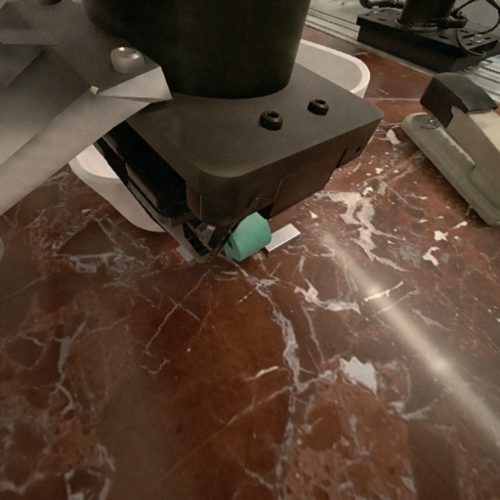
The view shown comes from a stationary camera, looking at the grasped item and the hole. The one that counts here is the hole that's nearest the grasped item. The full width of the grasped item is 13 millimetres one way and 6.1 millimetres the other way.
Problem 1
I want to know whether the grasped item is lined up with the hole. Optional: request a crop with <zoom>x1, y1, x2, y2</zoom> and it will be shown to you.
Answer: <zoom>140, 180, 240, 280</zoom>
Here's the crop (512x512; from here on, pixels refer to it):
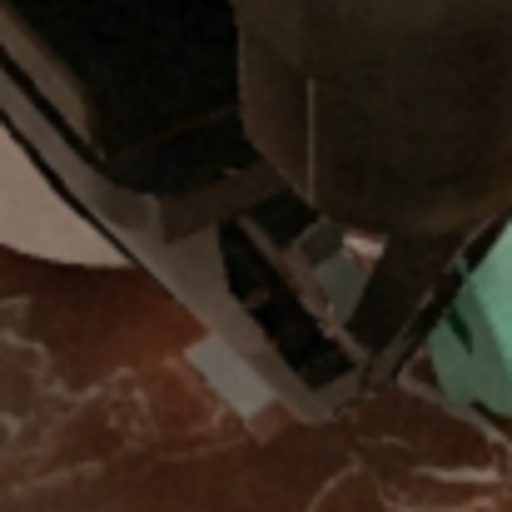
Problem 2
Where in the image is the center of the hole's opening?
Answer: [439, 299]
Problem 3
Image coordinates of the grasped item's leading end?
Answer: [372, 289]
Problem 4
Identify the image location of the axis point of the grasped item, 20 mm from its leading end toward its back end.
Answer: [244, 384]
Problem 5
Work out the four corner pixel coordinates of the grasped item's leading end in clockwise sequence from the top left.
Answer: [336, 246], [399, 303], [409, 332], [347, 276]
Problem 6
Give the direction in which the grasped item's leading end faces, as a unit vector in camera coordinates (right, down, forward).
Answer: [0.73, -0.60, 0.33]
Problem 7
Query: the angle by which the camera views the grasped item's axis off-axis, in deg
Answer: 76°
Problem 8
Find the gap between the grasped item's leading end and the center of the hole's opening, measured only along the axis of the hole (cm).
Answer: 0.6 cm
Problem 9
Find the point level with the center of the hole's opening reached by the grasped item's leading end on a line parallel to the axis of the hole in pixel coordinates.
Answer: [414, 266]
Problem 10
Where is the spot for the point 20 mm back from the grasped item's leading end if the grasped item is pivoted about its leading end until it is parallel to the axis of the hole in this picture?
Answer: [230, 367]
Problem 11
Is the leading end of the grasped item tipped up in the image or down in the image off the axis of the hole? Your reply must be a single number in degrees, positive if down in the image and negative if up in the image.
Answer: -8
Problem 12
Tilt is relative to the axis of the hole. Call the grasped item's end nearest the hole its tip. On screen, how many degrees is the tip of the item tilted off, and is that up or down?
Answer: 8°, up
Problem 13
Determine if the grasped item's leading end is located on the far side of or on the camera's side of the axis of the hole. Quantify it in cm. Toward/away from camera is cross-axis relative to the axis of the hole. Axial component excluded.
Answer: Unclear from this view: somewhere between 0.2 cm to the camera's side and 1.0 cm to the far side. A closer look or another angle would help.
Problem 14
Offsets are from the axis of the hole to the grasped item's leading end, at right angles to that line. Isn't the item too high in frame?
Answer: Yes
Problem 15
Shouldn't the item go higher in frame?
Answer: No
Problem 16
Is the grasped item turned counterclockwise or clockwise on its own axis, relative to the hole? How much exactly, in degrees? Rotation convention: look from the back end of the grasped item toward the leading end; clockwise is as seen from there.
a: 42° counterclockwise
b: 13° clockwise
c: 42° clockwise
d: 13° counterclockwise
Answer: d
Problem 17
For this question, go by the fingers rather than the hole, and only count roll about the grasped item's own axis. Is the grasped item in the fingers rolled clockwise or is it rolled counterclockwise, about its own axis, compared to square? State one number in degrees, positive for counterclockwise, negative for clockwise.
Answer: 8
